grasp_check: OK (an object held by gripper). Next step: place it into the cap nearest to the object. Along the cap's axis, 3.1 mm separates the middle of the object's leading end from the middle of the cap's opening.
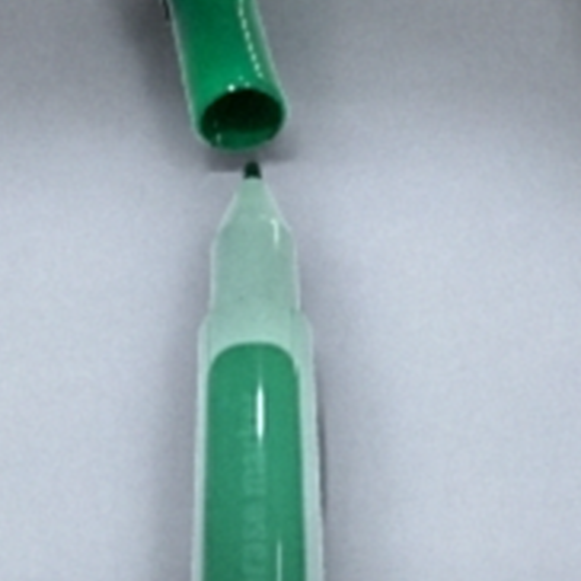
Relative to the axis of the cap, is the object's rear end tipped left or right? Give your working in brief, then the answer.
Leading end at (252, 156)
30 mm back along its center line: (256, 377)
If it were straight, that would be at (314, 391)
The difference has a component of 51.8 px left
At about 11.02 px/mm, that's 51.8 / 11.02 = 4.7 mm
Its rear end leans asin(4.7 / 30) = 9° that way, so its leading end points right
Answer: left
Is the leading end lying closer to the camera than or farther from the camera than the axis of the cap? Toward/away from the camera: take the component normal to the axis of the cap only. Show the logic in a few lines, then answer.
Leading end at (252, 156), cap at (241, 119)
Gap along the axis ≈ 3.1 mm
Pushed straight in, it lands at (246, 137)
Its miss has a component of 18.5 px farther from the camera
Scale that way ≈ 6.25 px/mm
Offset = 18.5 / 6.25 = 3.0 mm
Answer: farther
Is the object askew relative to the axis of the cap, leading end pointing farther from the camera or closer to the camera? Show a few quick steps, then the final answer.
If it were straight, the object would be seen about 48° from end-on
It's seen about 40° from end-on
Its rear end leans 48 - 40 = 8° closer to the camera, so its leading end points farther from the camera
Answer: farther
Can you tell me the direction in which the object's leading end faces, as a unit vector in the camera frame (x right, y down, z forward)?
[0.02, -0.87, 0.49]
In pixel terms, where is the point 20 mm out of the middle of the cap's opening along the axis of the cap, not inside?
(280, 261)
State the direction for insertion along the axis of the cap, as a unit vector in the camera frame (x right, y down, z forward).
[-0.16, -0.90, 0.40]
